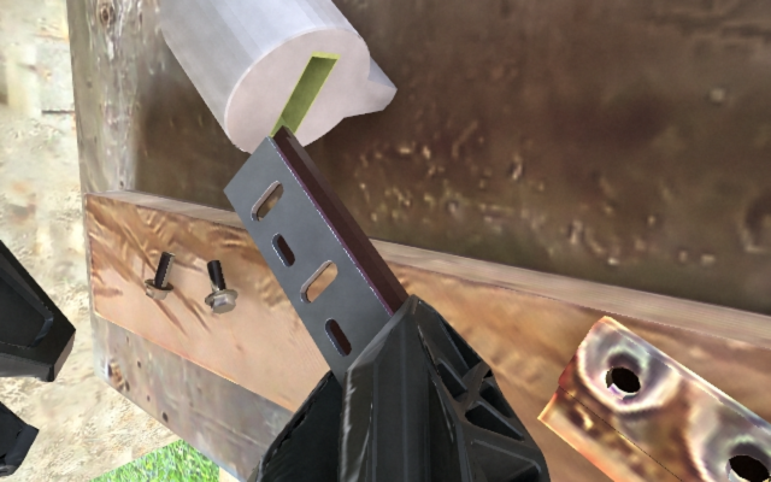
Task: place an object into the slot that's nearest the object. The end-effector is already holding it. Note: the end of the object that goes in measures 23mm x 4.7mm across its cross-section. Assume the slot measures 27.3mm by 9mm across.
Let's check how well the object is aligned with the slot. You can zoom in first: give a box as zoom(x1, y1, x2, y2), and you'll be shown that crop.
zoom(40, 10, 480, 450)
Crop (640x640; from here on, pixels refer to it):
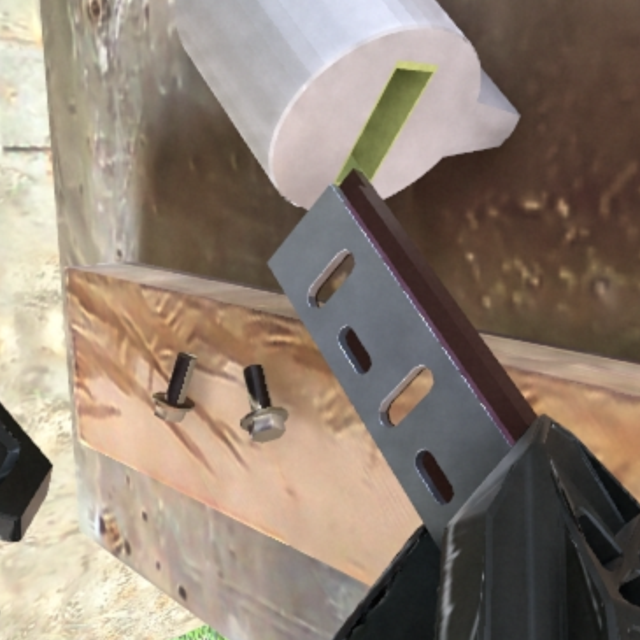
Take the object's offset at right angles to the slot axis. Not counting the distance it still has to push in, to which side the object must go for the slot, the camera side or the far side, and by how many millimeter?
To the far side, 9 mm.
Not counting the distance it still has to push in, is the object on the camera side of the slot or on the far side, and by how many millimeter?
On the camera side, 9 mm.
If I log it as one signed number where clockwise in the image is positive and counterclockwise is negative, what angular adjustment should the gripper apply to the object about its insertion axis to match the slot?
-16°
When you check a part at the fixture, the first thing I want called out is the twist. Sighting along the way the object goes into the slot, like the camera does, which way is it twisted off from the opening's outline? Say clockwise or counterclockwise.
clockwise
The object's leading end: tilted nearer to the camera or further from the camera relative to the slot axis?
further
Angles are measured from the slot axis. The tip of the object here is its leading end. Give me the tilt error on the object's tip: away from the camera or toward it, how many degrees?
Away from the camera, 6°
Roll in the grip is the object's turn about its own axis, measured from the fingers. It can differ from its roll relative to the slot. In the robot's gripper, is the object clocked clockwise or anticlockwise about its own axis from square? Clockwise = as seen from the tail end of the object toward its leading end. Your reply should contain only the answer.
clockwise
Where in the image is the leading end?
[313, 218]
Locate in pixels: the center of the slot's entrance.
[382, 128]
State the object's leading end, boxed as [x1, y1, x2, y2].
[267, 169, 360, 266]
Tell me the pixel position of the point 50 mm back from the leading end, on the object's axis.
[465, 449]
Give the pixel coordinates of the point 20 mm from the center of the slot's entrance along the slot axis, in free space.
[438, 204]
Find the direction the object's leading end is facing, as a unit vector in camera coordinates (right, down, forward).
[-0.54, -0.74, 0.40]
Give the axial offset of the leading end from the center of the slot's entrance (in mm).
14 mm
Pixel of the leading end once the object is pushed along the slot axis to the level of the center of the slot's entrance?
[276, 162]
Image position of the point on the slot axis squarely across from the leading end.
[419, 179]
